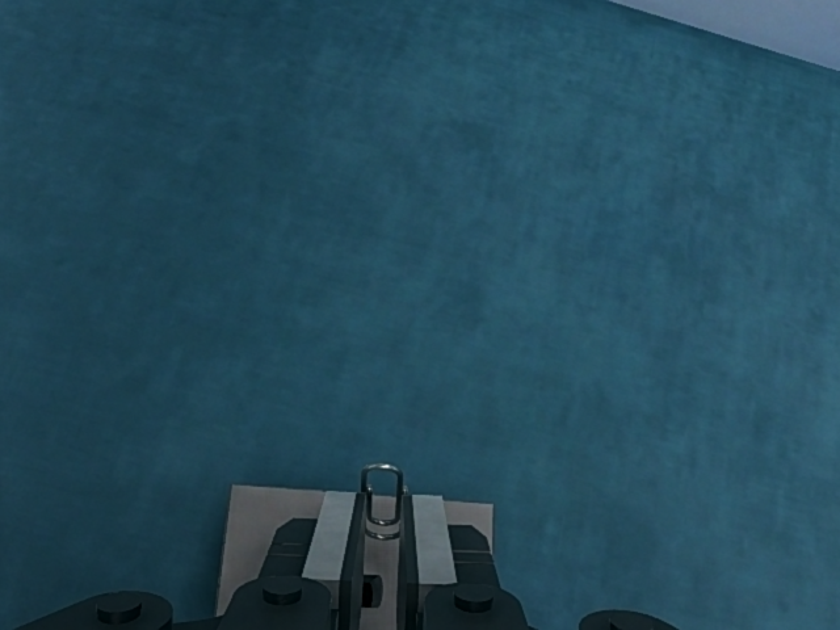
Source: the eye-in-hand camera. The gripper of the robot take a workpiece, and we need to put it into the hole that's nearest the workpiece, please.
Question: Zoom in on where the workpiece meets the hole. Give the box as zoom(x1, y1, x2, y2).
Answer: zoom(250, 410, 470, 630)
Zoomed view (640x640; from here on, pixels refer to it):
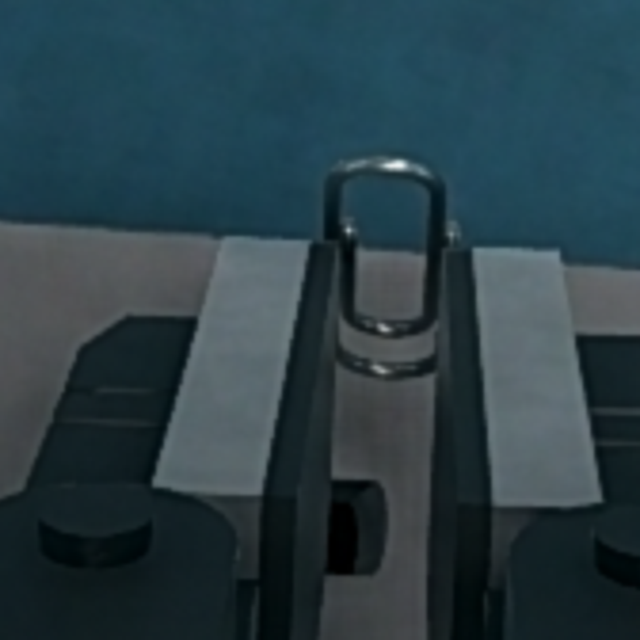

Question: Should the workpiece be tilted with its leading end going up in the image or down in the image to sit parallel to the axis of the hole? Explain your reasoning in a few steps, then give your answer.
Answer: Leading end at (386, 374)
20 mm back along its center line: (390, 231)
If it were straight, that would be at (429, 330)
The difference has a component of 101.3 px up in the image
At about 17.51 px/mm, that's 101.3 / 17.51 = 5.8 mm
Its rear end leans asin(5.8 / 20) = 17° that way, so its leading end points down in the image
=> Up

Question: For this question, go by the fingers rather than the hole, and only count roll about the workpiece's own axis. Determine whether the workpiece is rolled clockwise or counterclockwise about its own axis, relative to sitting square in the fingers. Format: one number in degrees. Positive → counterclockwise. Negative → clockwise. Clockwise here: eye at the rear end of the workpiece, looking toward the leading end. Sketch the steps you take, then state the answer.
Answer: Across its leading end, its midline runs from (338, 370) to (434, 377)
Square in the fingers, that would run from (338, 372) to (434, 375)
So it's rolled about 2° clockwise
=> -2

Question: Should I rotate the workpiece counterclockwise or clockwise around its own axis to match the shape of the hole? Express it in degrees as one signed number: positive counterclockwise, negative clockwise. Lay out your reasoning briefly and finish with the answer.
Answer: Across its leading end, its midline runs from (338, 370) to (434, 377)
Matched to the hole, that would run from (338, 372) to (434, 375)
So it's rolled about 3° clockwise
=> +3

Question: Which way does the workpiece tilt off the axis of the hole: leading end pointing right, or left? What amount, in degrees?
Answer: 6° right

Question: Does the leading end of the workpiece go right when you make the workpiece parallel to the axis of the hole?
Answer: No

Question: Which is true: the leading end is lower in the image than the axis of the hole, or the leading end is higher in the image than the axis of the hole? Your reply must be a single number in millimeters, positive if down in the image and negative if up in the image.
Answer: -9.0

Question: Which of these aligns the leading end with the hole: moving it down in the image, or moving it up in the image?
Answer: Down

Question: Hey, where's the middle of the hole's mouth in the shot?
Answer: (286, 523)

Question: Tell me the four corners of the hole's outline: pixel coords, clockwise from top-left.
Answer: (189, 469), (390, 481), (384, 577), (181, 565)

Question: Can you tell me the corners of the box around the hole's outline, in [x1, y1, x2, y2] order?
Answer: [181, 469, 390, 577]

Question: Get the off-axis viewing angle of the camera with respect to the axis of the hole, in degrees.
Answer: 6

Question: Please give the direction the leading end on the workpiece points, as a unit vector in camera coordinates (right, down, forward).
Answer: [-0.04, 0.61, 0.79]

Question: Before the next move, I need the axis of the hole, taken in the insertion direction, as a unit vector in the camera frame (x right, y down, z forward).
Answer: [-0.16, 0.35, 0.92]

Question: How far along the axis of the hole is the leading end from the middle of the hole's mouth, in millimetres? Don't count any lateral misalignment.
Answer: Unclear from nearly end-on: roughly 0 to 16 mm. A side view would settle it.

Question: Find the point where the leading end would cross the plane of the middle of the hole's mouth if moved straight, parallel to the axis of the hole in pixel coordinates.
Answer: (380, 380)

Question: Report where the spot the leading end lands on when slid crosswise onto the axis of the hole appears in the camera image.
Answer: (291, 519)
